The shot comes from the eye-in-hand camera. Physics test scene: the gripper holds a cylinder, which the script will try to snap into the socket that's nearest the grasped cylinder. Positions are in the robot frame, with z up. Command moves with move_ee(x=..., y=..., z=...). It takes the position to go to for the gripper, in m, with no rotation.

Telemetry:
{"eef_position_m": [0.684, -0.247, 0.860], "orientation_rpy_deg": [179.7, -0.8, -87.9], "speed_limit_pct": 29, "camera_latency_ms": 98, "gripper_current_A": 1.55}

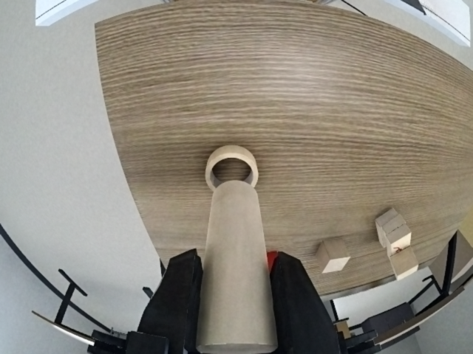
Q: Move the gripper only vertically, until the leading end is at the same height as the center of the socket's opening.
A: move_ee(x=0.684, y=-0.247, z=0.830)
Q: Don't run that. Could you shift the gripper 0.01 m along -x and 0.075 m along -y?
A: move_ee(x=0.674, y=-0.322, z=0.860)
